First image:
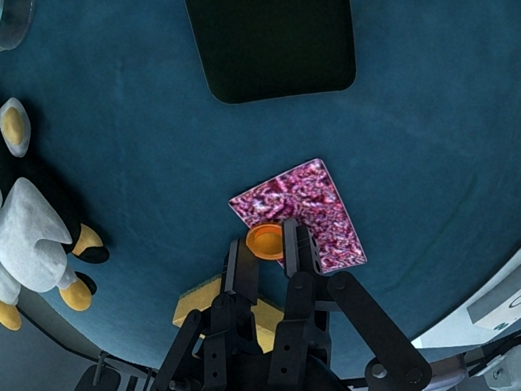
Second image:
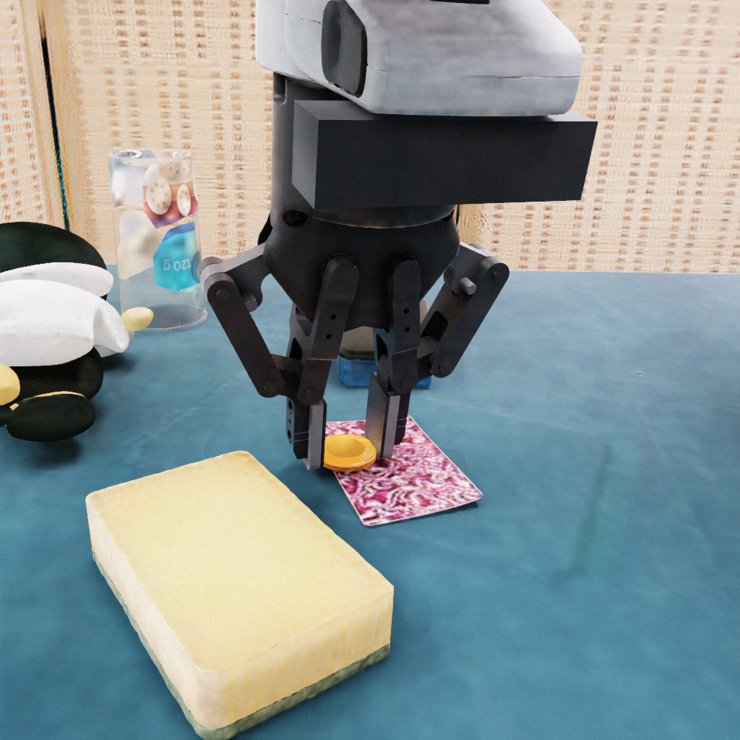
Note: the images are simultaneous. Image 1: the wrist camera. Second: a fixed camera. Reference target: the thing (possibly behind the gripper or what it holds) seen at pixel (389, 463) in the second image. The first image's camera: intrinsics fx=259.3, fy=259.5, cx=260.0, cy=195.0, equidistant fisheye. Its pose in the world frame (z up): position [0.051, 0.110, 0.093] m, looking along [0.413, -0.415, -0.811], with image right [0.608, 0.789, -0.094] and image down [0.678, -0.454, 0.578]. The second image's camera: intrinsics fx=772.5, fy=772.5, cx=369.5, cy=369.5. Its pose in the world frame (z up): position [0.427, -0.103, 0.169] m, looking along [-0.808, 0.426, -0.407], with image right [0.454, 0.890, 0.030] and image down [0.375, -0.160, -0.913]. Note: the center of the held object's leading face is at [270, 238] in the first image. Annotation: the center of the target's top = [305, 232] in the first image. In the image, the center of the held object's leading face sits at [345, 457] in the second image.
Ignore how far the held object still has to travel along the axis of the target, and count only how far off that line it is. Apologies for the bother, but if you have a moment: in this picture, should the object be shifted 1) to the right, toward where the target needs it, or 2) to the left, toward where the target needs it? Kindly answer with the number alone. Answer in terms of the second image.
1
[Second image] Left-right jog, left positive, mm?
-21.5 mm
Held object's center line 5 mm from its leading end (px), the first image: [270, 244]
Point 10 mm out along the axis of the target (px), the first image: [306, 244]
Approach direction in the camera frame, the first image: [0.09, -0.58, 0.81]
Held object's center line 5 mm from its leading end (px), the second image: [345, 448]
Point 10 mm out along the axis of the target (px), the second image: [390, 445]
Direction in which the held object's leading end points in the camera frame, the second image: [-0.04, 0.91, 0.41]
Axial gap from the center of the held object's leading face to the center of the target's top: 2.9 mm
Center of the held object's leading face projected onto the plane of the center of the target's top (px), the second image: [345, 462]
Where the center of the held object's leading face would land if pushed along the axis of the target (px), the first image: [271, 235]
